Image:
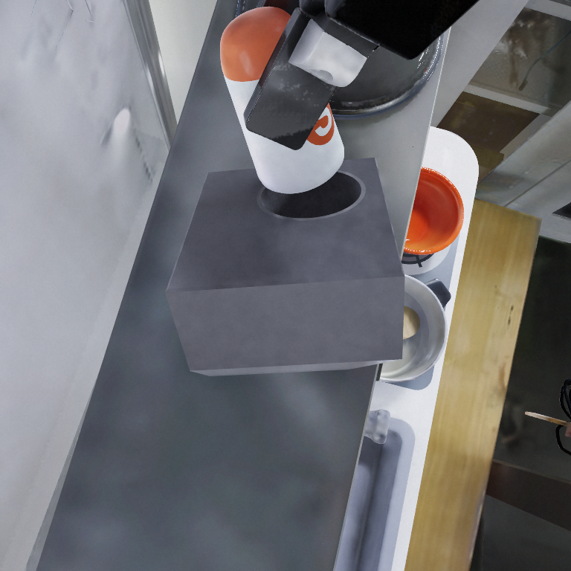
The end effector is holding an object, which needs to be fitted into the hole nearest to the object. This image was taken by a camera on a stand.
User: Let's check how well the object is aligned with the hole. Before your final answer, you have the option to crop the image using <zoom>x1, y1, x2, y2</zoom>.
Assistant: <zoom>100, 0, 420, 320</zoom>
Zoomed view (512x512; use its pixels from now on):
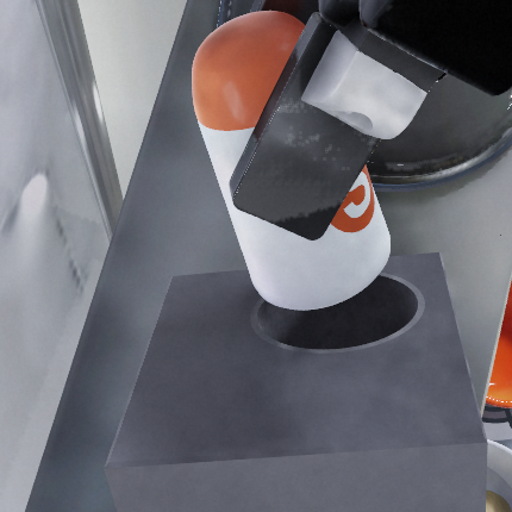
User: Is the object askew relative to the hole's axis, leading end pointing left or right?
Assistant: right
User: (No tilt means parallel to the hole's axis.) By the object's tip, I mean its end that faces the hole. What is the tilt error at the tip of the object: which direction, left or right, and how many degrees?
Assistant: Right, 11°
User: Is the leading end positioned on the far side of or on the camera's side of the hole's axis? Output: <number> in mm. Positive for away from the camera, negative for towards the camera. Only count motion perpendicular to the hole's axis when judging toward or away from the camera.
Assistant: 8.3
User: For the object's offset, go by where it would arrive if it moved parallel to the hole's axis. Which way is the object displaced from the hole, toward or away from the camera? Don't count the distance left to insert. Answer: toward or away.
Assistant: away
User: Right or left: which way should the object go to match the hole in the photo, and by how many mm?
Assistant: Right, 2.2 mm
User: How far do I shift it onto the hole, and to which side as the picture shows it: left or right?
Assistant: 2.2 mm to the right
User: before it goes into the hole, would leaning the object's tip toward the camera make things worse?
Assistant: no
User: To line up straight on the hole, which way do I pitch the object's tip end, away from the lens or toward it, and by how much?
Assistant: Toward the lens, 11°
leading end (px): [323, 268]
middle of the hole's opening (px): [336, 308]
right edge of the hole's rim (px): [417, 299]
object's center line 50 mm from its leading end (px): [256, 73]
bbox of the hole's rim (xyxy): [256, 272, 417, 349]
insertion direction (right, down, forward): [0.11, 0.79, 0.60]
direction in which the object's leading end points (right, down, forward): [0.29, 0.63, 0.72]
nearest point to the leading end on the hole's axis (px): [334, 282]
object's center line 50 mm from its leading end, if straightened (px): [301, 47]
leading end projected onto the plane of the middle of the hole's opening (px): [326, 293]
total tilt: 16°
